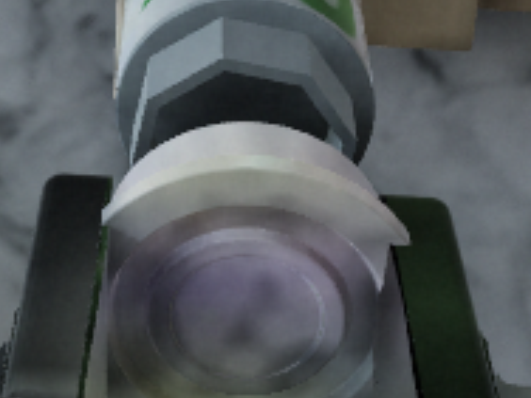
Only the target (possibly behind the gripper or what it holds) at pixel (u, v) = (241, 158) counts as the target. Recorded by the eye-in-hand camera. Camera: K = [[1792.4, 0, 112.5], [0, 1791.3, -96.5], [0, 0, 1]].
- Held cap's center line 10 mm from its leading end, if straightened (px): (246, 299)
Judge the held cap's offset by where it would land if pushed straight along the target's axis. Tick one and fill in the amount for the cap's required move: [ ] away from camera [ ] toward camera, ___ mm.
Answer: Toward camera, 5.2 mm
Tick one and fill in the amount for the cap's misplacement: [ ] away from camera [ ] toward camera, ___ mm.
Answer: Away from camera, 5.2 mm
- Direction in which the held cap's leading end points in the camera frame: [0.06, -0.43, 0.90]
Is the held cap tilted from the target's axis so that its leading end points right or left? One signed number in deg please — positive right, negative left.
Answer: 0
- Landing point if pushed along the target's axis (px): (244, 201)
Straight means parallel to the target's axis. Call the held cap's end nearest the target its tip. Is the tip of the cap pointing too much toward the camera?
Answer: Yes
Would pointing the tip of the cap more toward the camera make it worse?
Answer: Yes
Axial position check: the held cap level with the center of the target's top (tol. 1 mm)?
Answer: No
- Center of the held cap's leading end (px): (245, 240)
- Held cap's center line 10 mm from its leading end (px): (246, 302)
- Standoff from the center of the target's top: 7.2 mm
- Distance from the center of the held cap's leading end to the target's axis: 5.2 mm
